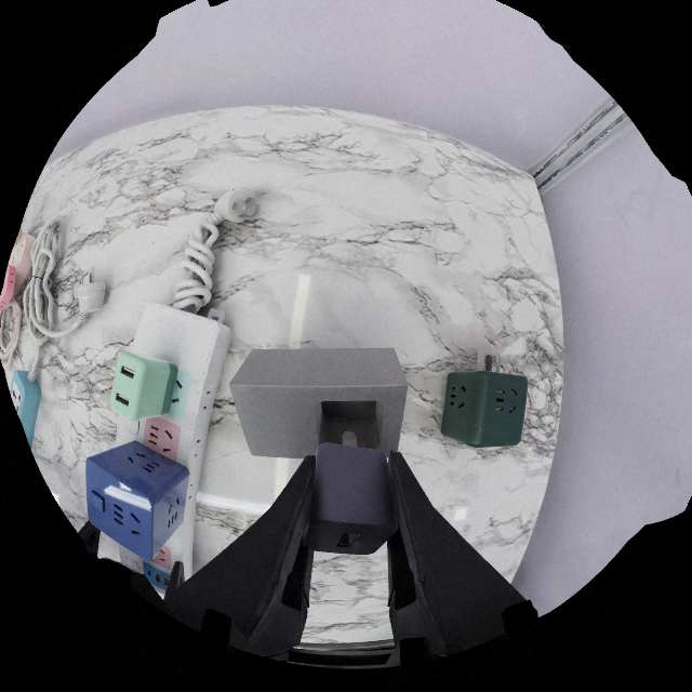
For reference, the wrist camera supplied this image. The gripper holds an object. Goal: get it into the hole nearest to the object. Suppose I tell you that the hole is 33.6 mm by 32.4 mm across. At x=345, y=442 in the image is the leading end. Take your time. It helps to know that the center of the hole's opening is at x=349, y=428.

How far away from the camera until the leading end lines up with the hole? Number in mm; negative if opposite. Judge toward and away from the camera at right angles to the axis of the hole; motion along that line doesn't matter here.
-0.6
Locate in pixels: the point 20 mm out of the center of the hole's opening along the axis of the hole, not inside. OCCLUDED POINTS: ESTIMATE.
x=350, y=459
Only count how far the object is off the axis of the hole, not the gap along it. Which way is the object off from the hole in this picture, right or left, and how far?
Left, 1.8 mm
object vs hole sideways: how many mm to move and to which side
1.8 mm, right
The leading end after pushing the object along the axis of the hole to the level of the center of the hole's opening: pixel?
x=345, y=429
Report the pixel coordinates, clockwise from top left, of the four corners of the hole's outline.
x=313, y=401, x=385, y=400, x=380, y=449, x=318, y=450
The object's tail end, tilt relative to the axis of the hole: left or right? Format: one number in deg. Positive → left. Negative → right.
0
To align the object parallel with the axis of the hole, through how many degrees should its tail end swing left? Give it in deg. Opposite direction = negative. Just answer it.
0
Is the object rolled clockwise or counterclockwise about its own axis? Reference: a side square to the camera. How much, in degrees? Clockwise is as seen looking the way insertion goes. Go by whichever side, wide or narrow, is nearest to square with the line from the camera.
Clockwise, 14°
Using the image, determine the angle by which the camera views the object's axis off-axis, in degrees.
46°
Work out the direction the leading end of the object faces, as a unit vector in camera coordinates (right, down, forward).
[-0.01, -0.42, 0.91]
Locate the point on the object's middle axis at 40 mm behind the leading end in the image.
x=346, y=518
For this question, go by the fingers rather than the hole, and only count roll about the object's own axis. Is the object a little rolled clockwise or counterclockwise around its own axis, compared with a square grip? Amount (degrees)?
Clockwise, 14°
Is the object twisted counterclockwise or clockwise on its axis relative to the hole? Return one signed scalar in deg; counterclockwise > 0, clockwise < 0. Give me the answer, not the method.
-15
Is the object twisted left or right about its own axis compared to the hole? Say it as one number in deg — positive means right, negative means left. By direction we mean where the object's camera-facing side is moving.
+15
